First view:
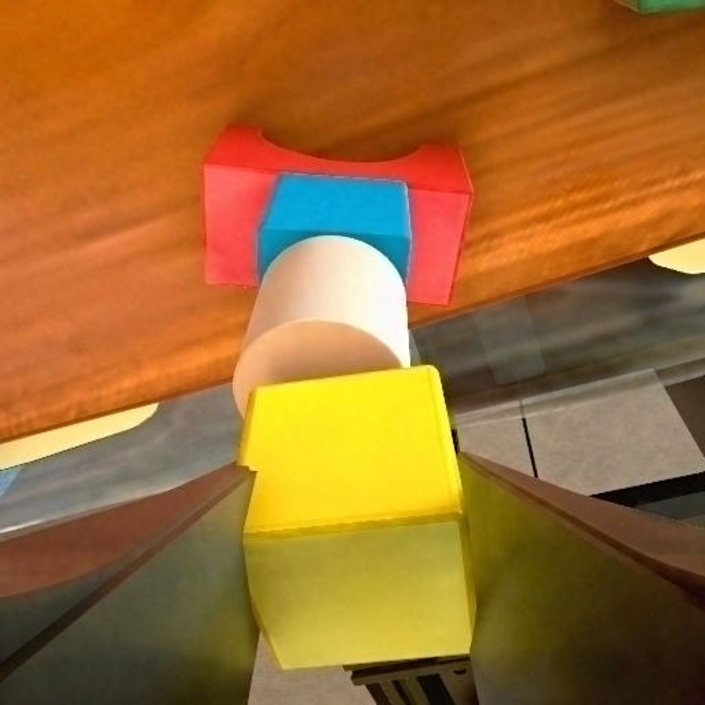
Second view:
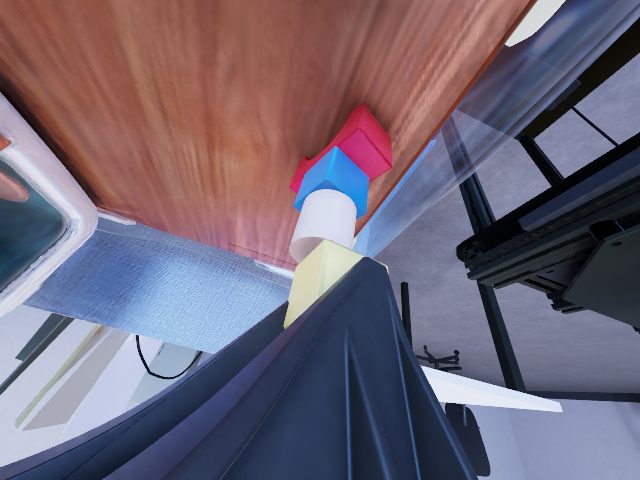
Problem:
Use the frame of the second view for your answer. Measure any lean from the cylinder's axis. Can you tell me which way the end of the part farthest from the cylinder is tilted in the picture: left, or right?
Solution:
Right

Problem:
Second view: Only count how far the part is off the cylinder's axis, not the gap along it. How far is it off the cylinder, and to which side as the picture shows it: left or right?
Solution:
9.4 mm to the right
